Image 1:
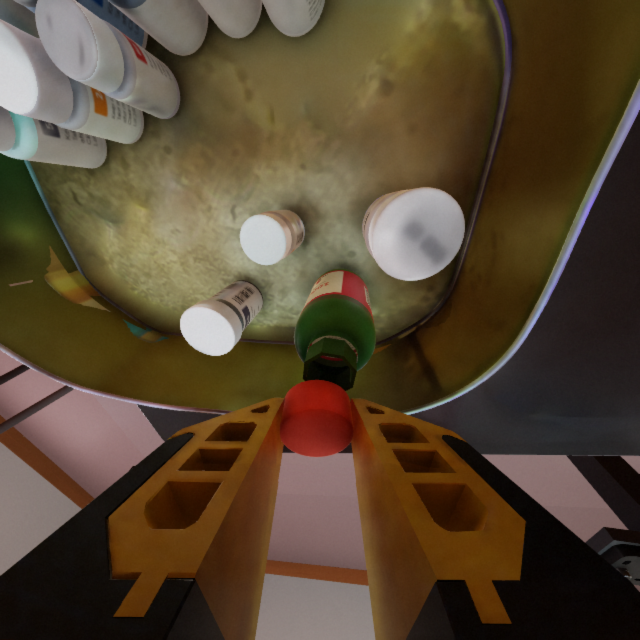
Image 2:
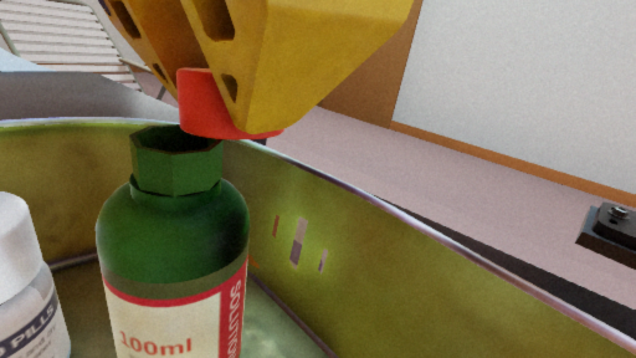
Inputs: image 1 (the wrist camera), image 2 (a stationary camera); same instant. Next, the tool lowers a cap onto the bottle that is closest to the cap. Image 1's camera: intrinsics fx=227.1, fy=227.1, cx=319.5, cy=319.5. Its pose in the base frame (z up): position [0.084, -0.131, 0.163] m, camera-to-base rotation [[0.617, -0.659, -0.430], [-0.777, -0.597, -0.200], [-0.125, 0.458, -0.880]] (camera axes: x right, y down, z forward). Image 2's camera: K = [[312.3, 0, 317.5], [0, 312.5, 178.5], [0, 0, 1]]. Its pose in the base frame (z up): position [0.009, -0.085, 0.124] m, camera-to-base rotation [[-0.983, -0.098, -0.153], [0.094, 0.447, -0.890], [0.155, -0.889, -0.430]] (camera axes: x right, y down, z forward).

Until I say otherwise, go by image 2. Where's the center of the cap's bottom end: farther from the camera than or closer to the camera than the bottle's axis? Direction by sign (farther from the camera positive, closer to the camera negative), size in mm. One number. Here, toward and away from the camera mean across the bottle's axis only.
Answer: 2
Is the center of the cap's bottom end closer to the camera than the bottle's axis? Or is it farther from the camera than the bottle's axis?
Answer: Farther
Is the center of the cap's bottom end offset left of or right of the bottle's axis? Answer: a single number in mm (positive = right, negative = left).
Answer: 14
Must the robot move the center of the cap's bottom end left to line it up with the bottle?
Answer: Yes
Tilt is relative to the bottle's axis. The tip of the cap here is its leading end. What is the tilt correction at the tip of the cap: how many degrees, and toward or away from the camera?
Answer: 6.8° away from the camera
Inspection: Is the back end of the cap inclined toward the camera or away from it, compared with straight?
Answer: The back end is inclined 6.8° away from the camera.
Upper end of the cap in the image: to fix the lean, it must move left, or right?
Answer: right
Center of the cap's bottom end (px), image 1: (316, 403)
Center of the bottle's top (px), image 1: (328, 375)
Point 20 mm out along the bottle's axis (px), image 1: (322, 417)
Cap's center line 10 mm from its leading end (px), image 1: (316, 424)
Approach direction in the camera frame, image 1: [0.13, -0.46, 0.88]
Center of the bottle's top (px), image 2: (178, 137)
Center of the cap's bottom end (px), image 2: (234, 128)
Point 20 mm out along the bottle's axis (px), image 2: (174, 55)
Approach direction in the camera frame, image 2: [-0.16, 0.89, 0.43]
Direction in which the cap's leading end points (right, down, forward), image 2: [-0.08, 0.94, 0.34]
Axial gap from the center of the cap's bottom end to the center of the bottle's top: 3 mm
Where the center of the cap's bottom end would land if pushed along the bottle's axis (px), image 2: (233, 137)
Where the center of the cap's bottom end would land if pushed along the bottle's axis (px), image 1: (317, 398)
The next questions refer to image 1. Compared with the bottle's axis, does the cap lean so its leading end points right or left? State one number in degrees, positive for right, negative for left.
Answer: -7.1
